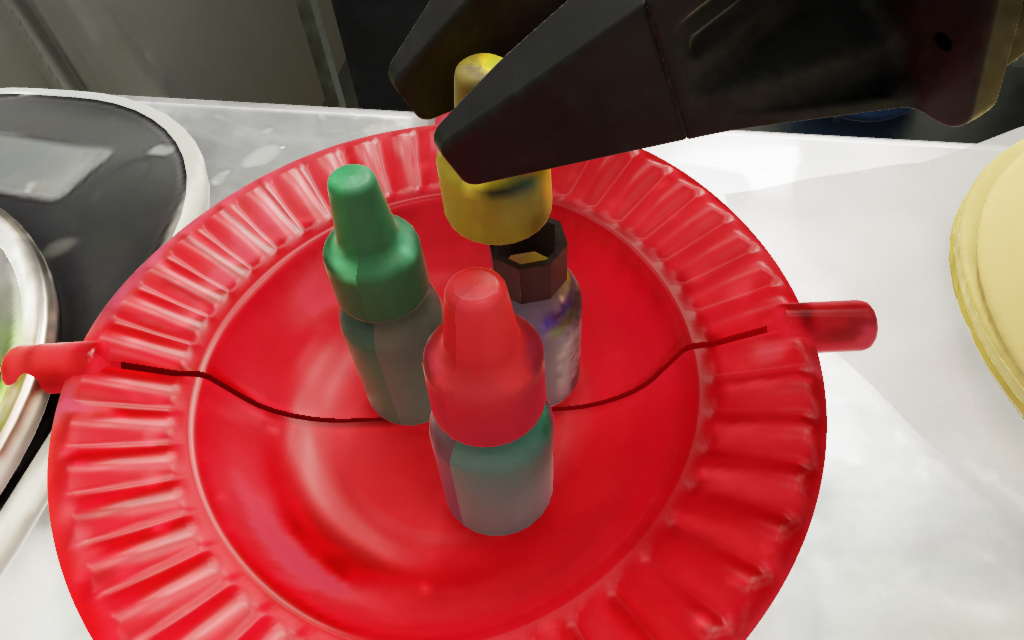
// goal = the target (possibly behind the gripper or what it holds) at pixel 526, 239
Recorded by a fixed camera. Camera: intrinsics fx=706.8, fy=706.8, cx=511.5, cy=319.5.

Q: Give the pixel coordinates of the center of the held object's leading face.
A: x=498, y=207
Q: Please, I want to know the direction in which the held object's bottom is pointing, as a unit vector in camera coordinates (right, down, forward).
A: [0.05, 0.60, 0.80]
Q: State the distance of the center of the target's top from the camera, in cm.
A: 14.5 cm
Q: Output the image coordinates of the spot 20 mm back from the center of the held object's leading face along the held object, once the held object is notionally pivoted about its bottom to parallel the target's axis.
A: x=490, y=120
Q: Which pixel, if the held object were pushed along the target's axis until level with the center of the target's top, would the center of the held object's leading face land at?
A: x=501, y=246
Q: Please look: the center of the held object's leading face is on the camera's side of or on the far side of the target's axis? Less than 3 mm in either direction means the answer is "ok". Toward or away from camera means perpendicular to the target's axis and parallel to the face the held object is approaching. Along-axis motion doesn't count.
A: ok
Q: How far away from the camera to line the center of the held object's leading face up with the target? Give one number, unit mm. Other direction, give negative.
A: +2
